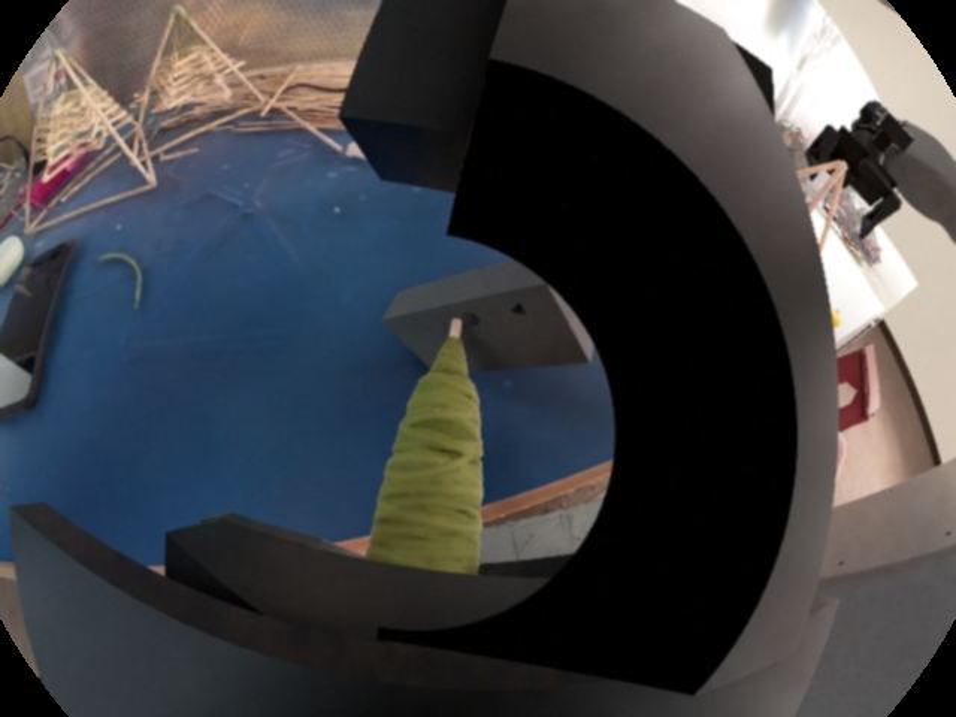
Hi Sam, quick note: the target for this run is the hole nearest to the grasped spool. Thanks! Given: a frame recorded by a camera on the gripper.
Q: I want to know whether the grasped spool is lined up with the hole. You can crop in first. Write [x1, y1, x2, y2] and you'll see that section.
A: [410, 260, 560, 410]
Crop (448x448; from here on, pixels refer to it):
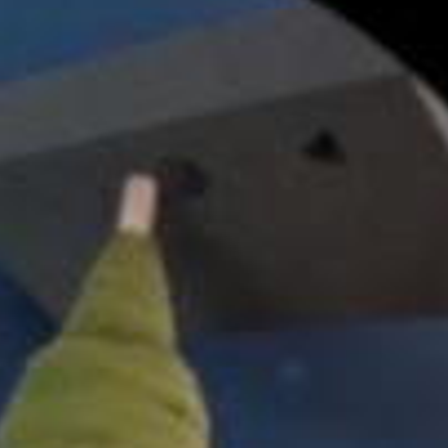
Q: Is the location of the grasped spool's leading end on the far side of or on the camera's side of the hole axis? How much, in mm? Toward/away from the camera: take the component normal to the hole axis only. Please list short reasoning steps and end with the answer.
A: Leading end at (141, 182), hole at (180, 176)
Gap along the axis ≈ 1.1 mm
Pushed straight in, it lands at (144, 176)
Its miss has a component of 14.8 px away from the camera
Scale that way ≈ 4.21 px/mm
Offset = 14.8 / 4.21 = 3.5 mm
=> far side, 3.5 mm
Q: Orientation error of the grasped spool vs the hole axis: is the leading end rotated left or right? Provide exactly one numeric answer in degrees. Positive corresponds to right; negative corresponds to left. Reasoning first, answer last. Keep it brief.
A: Leading end at (141, 182)
30 mm back along its center line: (113, 372)
If it were straight, that would be at (63, 358)
The difference has a component of 50.8 px right
At about 7.83 px/mm, that's 50.8 / 7.83 = 6.5 mm
Its tail end leans asin(6.5 / 30) = 13° that way, so its leading end points left
=> -13
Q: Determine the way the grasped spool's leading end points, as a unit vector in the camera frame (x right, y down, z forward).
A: [0.09, -0.85, 0.51]
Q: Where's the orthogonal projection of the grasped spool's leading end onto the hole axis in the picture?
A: (177, 182)
